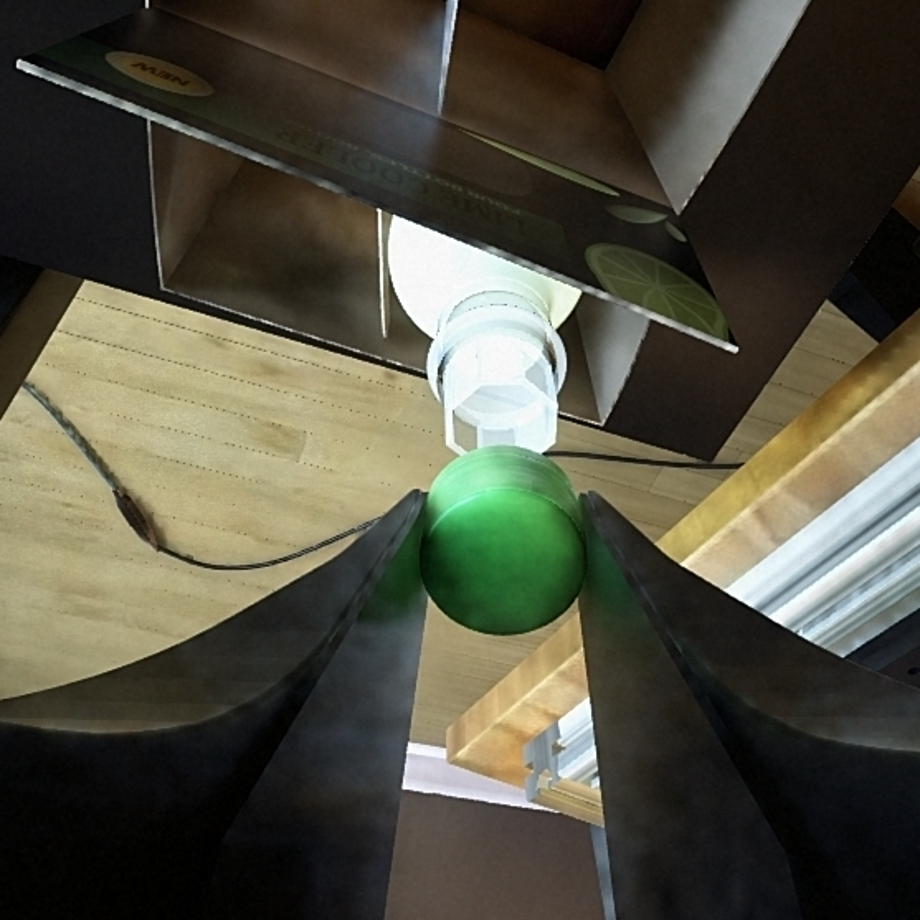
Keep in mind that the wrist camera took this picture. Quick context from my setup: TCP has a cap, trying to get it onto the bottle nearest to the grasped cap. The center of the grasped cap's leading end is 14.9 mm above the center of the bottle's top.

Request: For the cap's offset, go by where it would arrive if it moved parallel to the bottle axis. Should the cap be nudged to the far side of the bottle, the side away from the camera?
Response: No
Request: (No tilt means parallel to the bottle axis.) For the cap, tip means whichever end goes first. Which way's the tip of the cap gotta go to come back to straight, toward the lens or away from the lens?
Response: Toward
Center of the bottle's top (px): (500, 425)
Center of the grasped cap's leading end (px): (502, 517)
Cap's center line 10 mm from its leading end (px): (503, 545)
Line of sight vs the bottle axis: 36 deg
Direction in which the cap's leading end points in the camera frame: [0.02, -0.39, 0.92]
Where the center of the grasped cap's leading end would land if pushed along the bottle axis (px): (498, 461)
